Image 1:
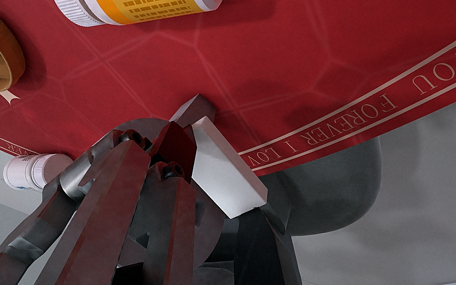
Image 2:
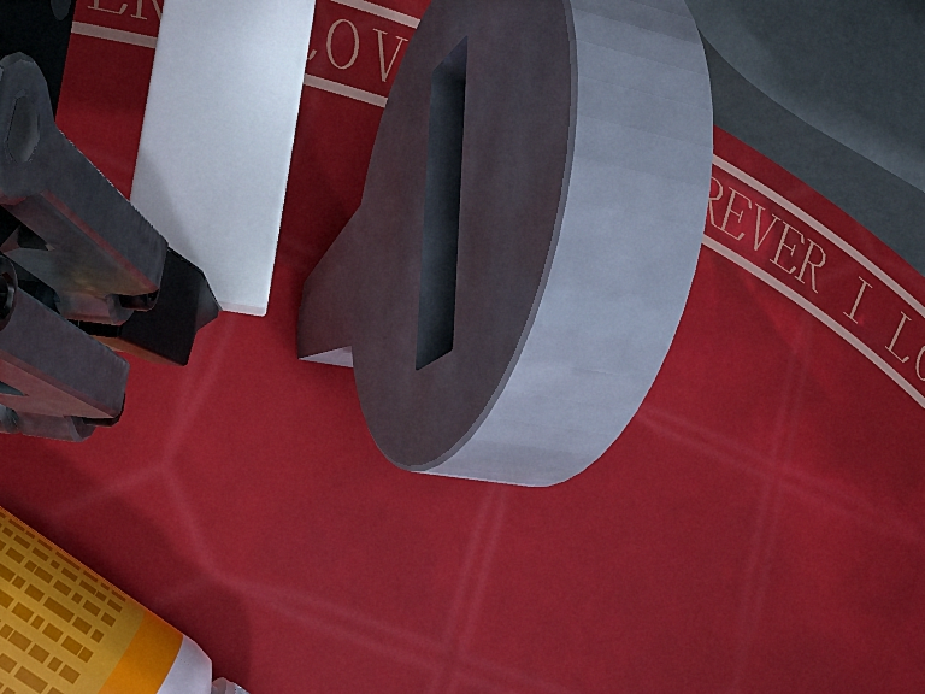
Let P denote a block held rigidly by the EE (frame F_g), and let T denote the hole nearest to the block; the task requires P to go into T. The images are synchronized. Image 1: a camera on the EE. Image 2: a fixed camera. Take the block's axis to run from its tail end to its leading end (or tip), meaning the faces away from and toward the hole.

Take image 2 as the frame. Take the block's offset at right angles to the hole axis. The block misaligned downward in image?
No
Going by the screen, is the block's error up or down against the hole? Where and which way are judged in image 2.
The error is up on the screen.
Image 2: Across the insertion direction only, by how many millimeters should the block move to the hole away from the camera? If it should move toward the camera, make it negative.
-3.9 mm
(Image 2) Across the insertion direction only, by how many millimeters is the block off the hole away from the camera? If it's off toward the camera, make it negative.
+3.9 mm
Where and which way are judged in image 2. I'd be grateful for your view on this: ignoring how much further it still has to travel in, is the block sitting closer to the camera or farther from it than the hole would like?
farther
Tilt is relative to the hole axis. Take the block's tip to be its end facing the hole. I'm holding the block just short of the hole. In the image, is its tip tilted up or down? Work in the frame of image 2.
Up
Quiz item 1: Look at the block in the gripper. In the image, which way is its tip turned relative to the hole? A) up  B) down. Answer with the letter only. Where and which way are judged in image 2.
A
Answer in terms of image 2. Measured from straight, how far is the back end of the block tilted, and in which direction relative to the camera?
14°, away from the camera
